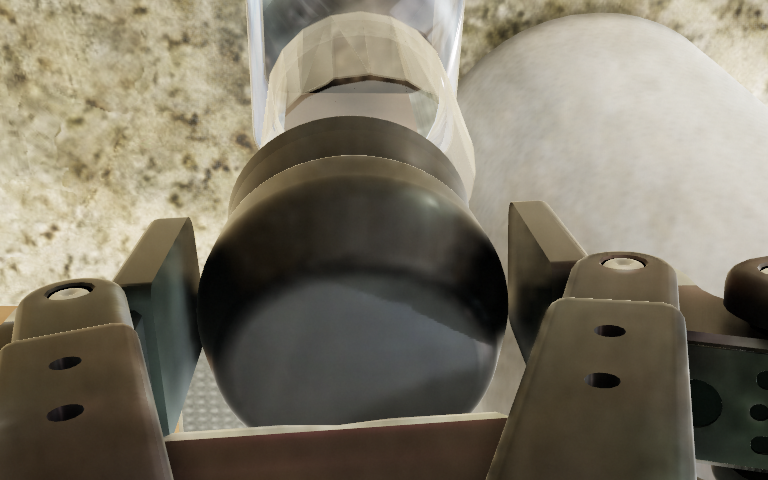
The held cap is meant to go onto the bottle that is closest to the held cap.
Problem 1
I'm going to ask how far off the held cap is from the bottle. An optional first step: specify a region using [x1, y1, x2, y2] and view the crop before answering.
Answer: [120, 0, 560, 440]
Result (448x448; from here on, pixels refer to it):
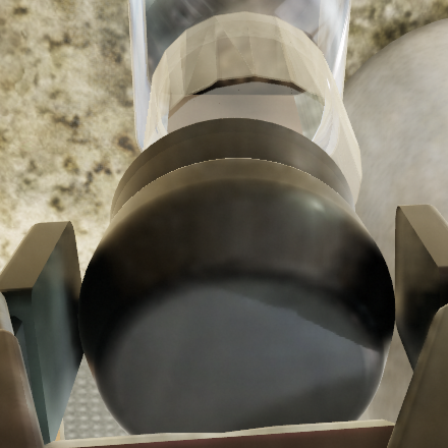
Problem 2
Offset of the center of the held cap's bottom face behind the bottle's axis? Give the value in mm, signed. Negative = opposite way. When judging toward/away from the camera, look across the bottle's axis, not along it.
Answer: 5.9
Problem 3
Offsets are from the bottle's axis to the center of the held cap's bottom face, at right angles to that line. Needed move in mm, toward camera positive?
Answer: 5.9 mm
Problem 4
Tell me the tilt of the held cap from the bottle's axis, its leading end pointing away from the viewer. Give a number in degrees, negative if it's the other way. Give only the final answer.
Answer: -2
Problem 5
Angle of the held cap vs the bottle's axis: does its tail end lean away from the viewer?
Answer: Yes
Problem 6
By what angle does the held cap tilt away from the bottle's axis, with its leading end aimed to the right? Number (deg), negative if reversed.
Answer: 1
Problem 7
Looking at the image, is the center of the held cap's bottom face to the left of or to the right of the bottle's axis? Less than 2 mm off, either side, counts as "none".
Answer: Left
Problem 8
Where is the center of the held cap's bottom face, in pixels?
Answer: (233, 227)
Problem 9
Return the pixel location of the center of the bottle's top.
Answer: (252, 185)
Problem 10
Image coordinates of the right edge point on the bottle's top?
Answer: (361, 176)
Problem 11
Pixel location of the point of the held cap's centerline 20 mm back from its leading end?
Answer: (236, 291)
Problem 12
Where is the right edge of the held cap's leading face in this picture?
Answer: (355, 218)
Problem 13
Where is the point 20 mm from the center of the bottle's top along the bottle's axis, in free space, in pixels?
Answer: (258, 240)
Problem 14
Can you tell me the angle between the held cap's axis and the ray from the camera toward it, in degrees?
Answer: 34
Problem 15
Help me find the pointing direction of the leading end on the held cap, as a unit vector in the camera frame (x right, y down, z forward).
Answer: [-0.06, -0.57, 0.82]
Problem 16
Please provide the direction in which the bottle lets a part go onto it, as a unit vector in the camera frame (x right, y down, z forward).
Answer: [-0.07, -0.54, 0.84]
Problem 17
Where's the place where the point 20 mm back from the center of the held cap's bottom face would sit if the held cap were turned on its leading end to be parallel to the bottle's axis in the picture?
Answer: (237, 288)
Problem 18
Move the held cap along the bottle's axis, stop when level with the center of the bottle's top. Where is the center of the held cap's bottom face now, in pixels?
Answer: (232, 213)
